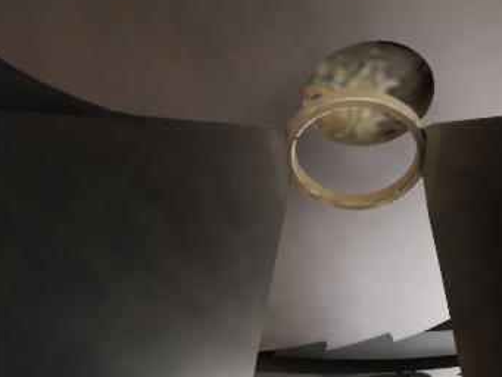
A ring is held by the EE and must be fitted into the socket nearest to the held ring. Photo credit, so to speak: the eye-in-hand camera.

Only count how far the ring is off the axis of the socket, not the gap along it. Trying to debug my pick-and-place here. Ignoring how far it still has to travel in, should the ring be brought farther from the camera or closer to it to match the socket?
Closer
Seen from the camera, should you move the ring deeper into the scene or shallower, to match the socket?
Shallower
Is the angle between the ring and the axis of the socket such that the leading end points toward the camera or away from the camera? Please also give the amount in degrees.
away, 7 degrees
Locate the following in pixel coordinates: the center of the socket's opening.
(370, 98)
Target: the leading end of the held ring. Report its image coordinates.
(355, 150)
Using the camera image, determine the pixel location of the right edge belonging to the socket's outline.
(434, 81)
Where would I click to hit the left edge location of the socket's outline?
(305, 114)
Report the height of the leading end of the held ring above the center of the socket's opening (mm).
12.8 mm
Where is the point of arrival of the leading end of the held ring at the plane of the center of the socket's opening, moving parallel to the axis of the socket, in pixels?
(347, 111)
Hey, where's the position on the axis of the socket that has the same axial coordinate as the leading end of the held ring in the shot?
(381, 136)
